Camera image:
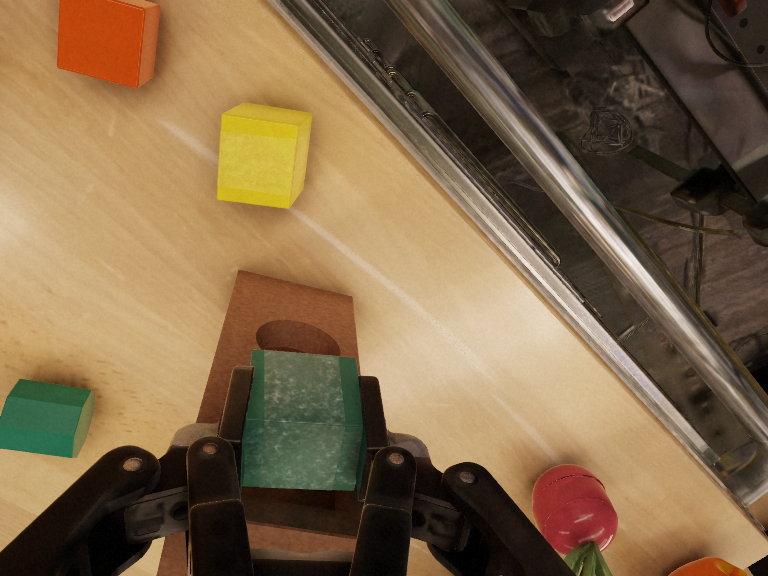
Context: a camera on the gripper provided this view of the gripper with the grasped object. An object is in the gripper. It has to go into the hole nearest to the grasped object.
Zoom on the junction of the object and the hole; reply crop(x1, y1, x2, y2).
crop(200, 350, 410, 560)
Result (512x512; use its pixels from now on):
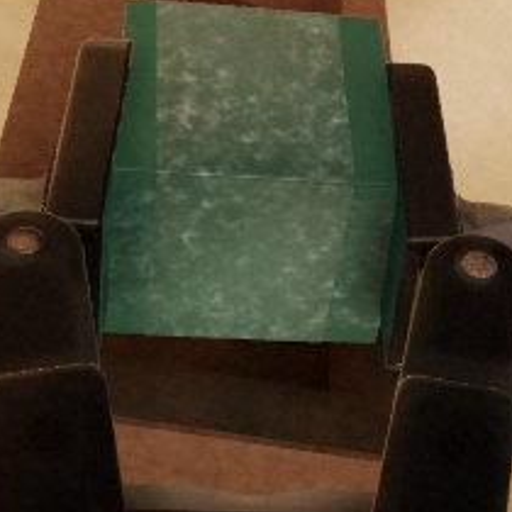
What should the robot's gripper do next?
Swing the object's back end 8° right, pivoting on its leading end. Shift the object 2.1 mm to the far side. Then push it straight in.
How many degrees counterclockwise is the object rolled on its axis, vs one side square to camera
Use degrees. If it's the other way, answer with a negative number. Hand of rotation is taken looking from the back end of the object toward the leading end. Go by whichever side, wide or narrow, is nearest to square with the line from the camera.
6
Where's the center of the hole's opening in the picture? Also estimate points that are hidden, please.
[225, 260]
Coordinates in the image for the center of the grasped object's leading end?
[235, 239]
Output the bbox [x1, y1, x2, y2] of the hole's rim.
[66, 142, 364, 396]
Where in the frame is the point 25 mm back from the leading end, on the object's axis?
[256, 92]
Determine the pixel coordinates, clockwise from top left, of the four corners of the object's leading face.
[112, 145], [354, 161], [375, 347], [88, 335]
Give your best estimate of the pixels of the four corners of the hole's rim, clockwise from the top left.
[103, 142], [353, 189], [364, 396], [66, 349]
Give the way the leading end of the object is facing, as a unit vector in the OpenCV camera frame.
[-0.18, 0.90, 0.41]
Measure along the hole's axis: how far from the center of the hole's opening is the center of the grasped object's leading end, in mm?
6.0 mm
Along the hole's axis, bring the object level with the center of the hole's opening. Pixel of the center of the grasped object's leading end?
[224, 271]
